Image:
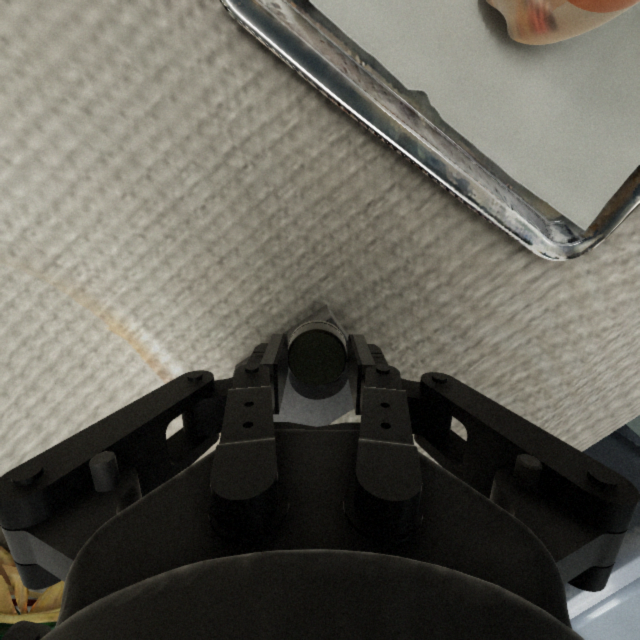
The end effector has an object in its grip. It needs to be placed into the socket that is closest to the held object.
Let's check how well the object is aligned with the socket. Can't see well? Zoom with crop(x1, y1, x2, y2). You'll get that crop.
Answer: crop(180, 210, 390, 420)
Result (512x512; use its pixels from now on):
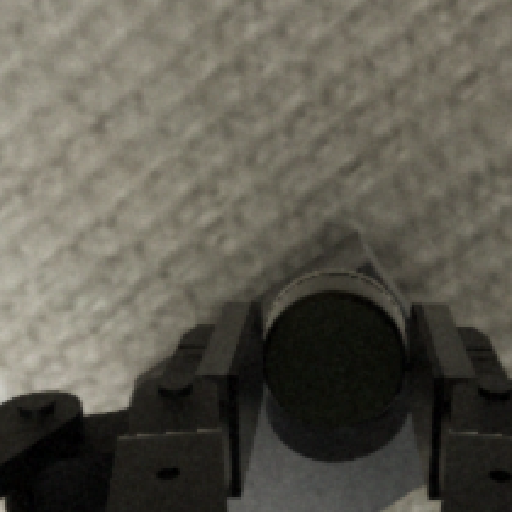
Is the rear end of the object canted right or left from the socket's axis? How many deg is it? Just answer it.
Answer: left, 5°
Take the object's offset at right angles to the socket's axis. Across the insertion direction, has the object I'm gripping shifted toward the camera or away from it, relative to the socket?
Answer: It has shifted toward the camera.
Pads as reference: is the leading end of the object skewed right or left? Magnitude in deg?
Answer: 0°
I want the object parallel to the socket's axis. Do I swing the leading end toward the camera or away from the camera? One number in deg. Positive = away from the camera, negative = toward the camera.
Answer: -8
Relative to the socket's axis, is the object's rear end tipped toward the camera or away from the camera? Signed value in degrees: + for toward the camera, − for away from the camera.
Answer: 8
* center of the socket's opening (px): [339, 398]
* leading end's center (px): [335, 336]
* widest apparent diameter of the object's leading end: 140 px
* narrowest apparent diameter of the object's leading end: 133 px
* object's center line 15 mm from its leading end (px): [334, 358]
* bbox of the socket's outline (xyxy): [265, 331, 412, 462]
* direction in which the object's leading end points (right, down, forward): [0.00, -0.23, 0.97]
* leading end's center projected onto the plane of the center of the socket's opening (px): [332, 326]
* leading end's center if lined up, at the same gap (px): [341, 409]
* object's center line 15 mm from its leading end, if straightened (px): [342, 366]
